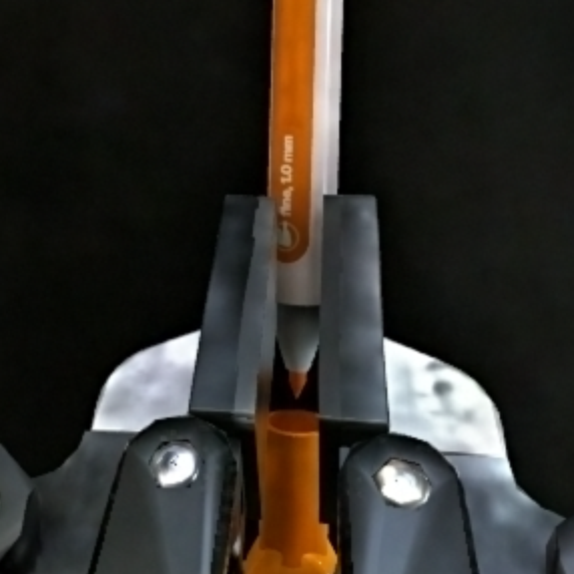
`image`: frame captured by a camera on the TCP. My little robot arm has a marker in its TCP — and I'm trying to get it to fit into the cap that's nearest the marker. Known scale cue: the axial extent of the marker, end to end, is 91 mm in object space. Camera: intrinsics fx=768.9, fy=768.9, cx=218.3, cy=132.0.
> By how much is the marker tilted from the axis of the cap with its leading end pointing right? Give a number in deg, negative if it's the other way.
0

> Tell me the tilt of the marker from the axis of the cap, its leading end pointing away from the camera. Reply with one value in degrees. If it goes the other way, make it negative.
1

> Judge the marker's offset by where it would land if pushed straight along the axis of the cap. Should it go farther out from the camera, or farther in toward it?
Farther in toward the camera, 2.3 mm.

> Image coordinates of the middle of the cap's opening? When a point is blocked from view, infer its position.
(295, 421)

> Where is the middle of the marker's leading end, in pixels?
(296, 400)

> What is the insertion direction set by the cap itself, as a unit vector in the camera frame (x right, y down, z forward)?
[-0.02, 1.00, 0.02]

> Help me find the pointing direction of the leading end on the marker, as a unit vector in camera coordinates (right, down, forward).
[-0.02, 1.00, 0.04]

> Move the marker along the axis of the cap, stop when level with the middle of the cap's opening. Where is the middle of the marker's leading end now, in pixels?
(296, 416)
